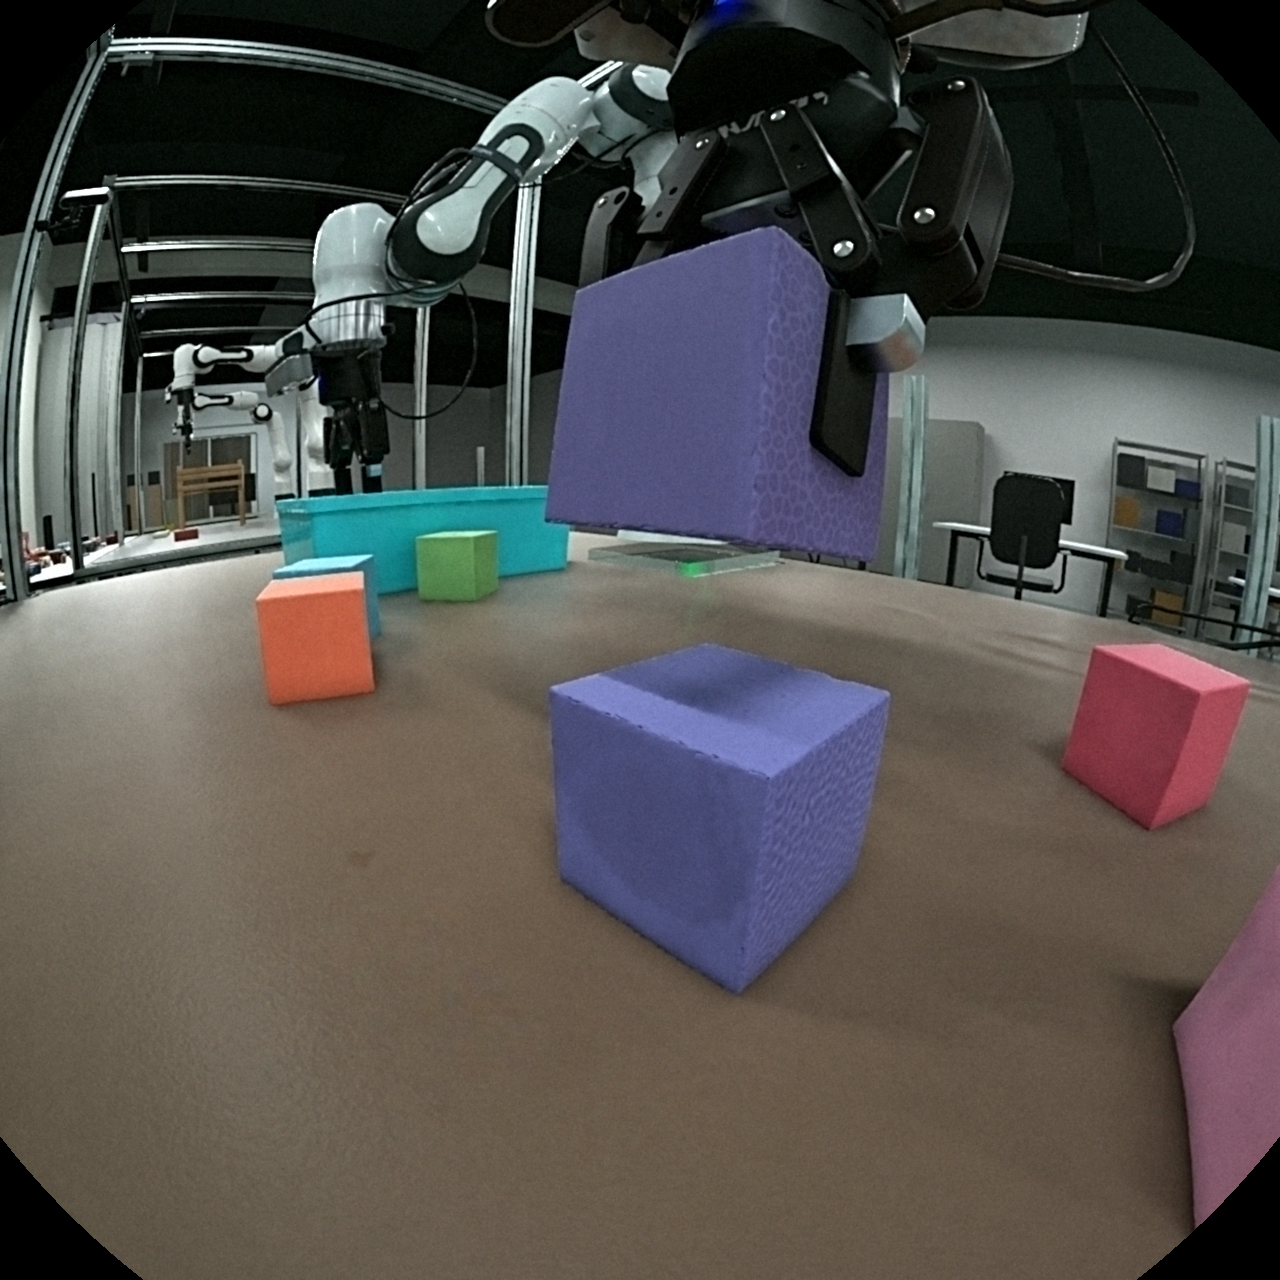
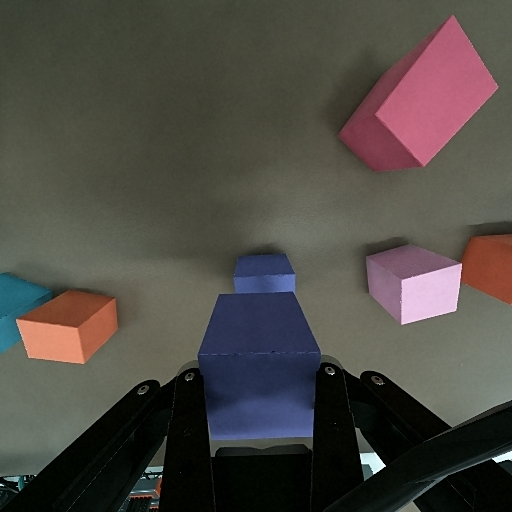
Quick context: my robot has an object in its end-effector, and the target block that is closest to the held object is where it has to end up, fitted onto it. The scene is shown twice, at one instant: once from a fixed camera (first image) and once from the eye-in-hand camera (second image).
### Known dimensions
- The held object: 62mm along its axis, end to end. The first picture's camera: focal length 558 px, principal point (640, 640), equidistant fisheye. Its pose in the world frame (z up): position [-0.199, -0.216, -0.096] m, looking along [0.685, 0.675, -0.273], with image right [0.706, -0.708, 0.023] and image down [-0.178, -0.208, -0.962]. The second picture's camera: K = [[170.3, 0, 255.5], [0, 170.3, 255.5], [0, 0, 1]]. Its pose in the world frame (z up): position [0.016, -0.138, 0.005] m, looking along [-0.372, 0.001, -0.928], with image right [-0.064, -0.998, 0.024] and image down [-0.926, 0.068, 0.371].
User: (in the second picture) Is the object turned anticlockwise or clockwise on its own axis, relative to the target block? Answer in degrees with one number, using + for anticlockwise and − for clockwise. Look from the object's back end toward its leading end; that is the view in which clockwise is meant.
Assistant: -1
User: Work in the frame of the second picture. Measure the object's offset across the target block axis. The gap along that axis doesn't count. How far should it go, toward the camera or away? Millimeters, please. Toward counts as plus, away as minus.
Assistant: -4.3 mm
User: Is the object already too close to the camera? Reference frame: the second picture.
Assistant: Yes
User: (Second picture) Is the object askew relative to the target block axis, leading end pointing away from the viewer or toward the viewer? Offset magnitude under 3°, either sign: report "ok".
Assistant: Away
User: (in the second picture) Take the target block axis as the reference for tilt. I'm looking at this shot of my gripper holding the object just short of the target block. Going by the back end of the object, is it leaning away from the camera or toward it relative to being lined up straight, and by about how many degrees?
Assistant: Toward the camera, 7°
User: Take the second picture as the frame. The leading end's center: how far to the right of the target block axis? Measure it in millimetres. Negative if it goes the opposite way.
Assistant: -9.5
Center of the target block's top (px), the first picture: (728, 689)
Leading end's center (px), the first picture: (714, 540)
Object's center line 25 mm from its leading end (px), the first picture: (726, 439)
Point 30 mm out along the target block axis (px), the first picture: (736, 564)
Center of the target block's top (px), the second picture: (265, 301)
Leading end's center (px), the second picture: (257, 323)
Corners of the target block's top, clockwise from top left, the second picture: (233, 278), (296, 273), (294, 322), (239, 326)
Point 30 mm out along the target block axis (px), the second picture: (268, 322)
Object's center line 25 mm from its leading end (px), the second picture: (258, 345)
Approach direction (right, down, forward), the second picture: [-0.02, -0.37, 0.93]
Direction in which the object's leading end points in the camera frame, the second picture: [-0.02, -0.26, 0.97]
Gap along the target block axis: 34.2 mm
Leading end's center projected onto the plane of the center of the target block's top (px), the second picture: (256, 299)
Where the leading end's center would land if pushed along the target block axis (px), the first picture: (707, 675)
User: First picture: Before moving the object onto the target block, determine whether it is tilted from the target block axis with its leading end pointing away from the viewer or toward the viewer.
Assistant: Toward
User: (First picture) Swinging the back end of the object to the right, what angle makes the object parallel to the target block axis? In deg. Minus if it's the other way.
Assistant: -4
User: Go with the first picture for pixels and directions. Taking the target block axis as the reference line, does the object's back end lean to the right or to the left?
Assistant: Right
